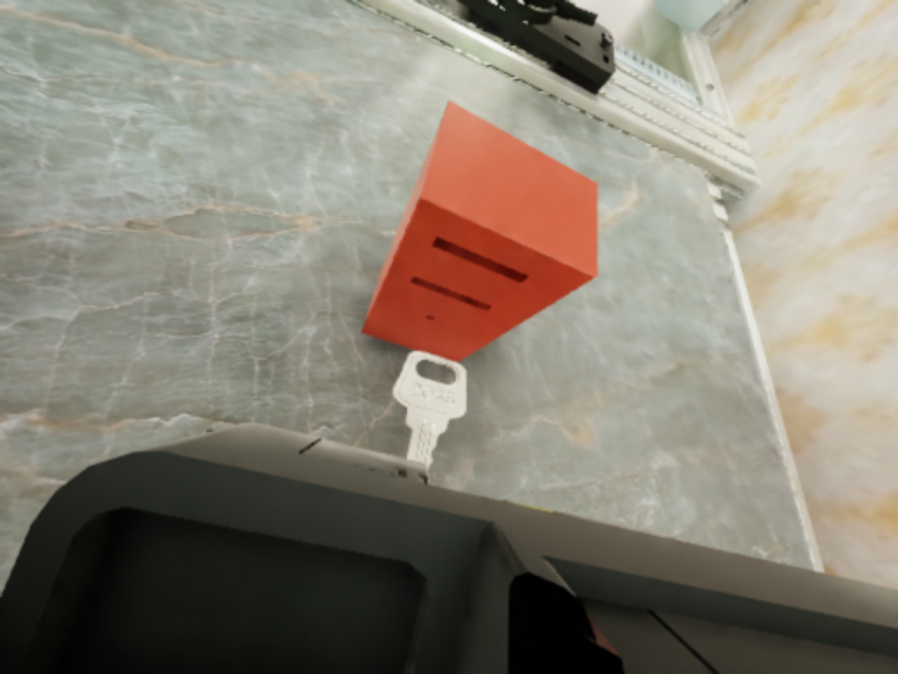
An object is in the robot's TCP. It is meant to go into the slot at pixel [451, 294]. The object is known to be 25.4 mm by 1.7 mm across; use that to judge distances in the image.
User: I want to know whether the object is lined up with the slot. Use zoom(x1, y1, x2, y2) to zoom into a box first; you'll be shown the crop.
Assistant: zoom(350, 240, 600, 490)
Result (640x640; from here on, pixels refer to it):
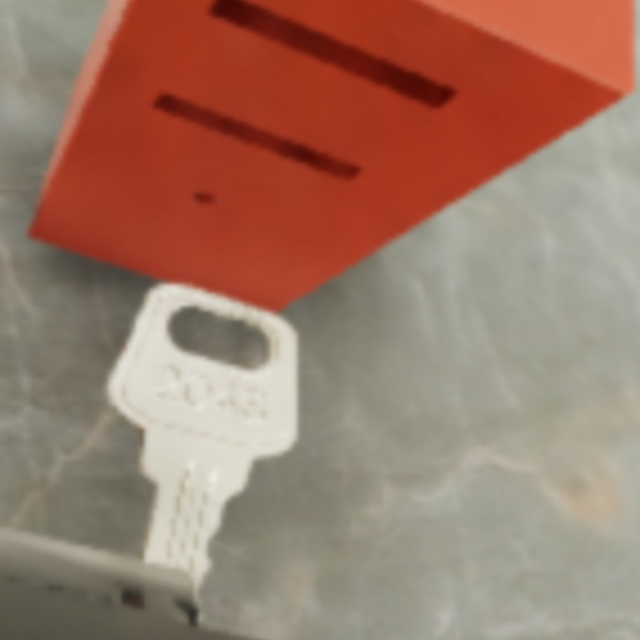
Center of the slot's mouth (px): [259, 138]
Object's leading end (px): [227, 300]
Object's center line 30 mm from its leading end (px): [178, 534]
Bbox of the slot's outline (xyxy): [152, 91, 363, 181]
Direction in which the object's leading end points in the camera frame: [0.18, -0.90, 0.40]
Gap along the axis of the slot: 17.2 mm
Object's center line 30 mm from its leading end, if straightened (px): [178, 534]
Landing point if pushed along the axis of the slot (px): [251, 187]
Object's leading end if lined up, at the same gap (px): [233, 262]
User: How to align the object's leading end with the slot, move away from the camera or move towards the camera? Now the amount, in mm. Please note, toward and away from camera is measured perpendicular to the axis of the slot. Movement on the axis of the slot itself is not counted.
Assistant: Towards, 13.4 mm
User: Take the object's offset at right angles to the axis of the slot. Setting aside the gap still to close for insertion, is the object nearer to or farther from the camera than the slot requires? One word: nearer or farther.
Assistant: farther
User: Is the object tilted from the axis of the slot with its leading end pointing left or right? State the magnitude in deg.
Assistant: 0°
